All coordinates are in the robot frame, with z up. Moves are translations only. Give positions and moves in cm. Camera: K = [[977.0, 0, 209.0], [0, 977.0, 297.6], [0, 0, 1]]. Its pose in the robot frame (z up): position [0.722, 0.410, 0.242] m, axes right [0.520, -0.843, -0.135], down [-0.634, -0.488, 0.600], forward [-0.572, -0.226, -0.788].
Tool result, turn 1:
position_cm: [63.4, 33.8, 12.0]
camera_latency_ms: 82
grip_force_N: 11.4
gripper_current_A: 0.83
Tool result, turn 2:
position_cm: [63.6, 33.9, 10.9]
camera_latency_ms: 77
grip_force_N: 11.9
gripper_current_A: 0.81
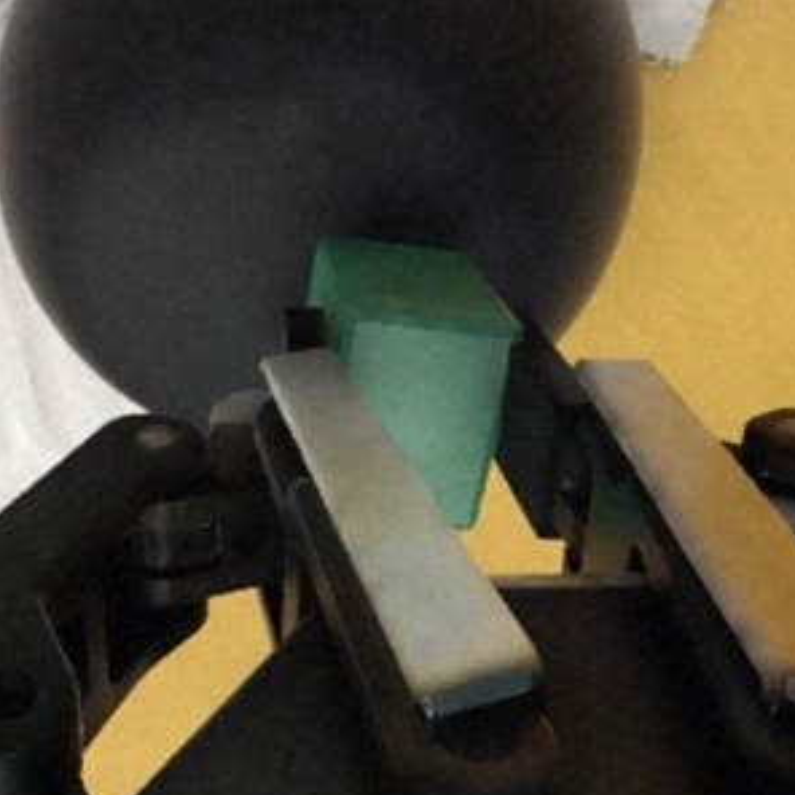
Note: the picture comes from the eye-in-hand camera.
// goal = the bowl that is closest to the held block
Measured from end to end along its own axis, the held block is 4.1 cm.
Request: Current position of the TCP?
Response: [63.6, 33.9, 10.9]
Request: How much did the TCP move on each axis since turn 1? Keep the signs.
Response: [0.2, 0.1, -1.1]
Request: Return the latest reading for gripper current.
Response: 0.81 A
